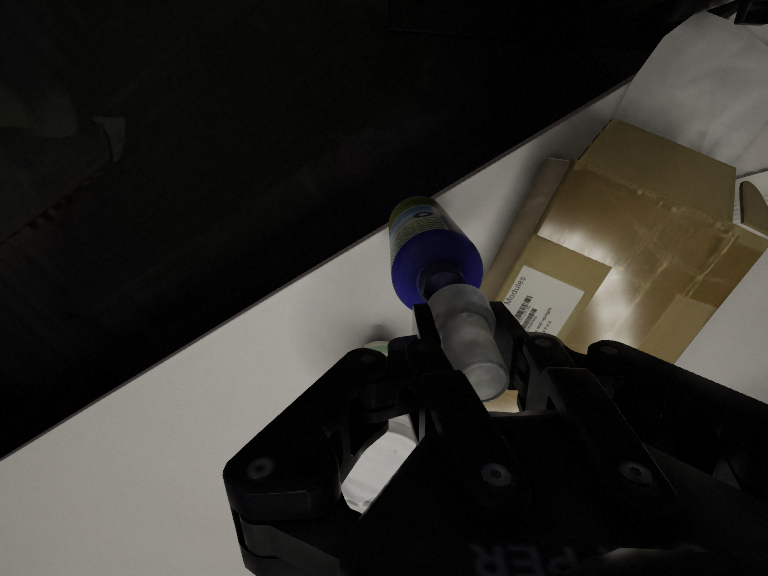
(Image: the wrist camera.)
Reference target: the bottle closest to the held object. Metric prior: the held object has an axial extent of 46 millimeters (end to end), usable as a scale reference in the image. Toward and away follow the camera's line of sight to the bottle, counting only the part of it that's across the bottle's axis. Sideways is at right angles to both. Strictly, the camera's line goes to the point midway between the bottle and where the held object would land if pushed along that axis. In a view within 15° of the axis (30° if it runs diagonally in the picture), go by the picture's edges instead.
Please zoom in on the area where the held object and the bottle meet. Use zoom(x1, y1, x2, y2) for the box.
zoom(360, 200, 560, 400)
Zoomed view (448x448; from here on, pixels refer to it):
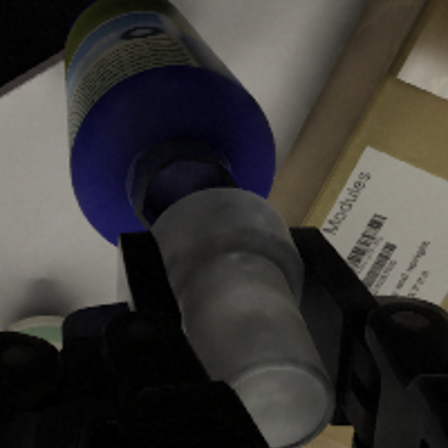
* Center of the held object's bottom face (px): (216, 250)
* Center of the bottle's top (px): (187, 202)
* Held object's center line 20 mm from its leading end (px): (238, 310)
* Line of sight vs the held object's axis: 34°
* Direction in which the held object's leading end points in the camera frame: [-0.02, -0.48, 0.88]
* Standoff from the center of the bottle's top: 21.0 mm
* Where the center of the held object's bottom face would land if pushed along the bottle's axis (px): (198, 209)

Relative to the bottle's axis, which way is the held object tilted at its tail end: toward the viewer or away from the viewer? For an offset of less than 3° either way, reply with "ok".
Away

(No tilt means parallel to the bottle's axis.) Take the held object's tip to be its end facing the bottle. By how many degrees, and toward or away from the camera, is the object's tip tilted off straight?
6 degrees, toward the camera.

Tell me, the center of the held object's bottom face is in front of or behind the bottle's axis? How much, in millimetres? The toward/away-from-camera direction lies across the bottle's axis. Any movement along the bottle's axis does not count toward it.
Behind, 2.6 mm

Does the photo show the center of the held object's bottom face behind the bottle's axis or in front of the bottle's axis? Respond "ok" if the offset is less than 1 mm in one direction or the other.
Behind
